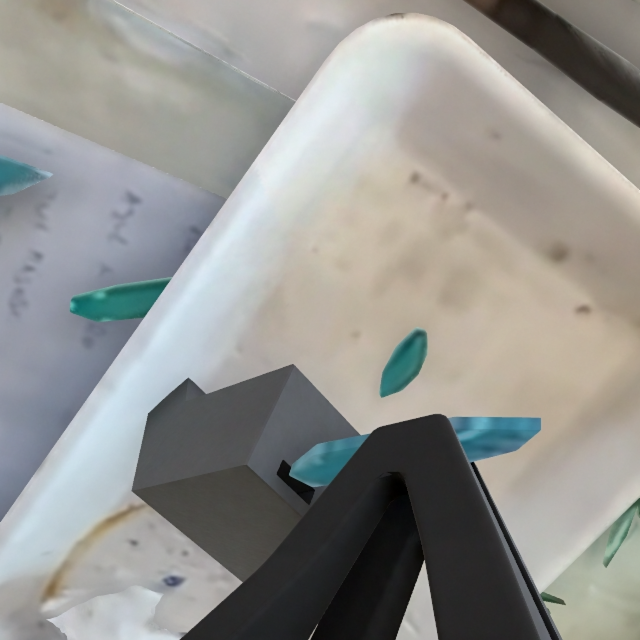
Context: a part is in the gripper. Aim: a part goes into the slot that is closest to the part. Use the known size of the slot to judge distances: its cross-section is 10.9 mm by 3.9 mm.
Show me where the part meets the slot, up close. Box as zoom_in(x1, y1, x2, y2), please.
zoom_in(220, 390, 380, 550)
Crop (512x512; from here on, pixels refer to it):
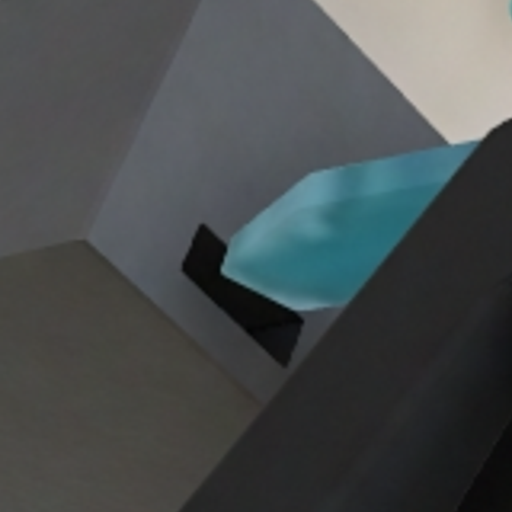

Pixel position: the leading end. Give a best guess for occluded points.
(232, 262)

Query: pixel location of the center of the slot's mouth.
(243, 295)

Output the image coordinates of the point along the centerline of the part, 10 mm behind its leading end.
(366, 238)

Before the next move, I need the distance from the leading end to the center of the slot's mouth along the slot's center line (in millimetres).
2

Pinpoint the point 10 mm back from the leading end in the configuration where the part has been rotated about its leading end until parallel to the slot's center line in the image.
(347, 239)

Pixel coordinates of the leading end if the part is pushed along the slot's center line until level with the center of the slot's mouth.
(213, 267)

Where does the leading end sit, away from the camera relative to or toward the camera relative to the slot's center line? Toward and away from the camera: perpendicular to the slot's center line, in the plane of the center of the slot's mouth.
toward

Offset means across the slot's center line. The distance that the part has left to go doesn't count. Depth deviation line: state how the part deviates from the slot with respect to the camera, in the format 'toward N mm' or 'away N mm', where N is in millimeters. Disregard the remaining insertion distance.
toward 2 mm

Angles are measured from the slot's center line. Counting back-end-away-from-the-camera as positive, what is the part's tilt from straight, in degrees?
11 degrees

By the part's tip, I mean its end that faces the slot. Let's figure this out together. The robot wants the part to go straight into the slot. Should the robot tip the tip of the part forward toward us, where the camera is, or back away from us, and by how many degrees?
Back away from us, 11 degrees.

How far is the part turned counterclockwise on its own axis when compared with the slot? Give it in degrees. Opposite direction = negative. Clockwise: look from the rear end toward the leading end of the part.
-1

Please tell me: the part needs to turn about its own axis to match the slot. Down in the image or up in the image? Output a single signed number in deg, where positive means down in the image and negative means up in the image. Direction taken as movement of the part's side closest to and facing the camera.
1

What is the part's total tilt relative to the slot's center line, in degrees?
11
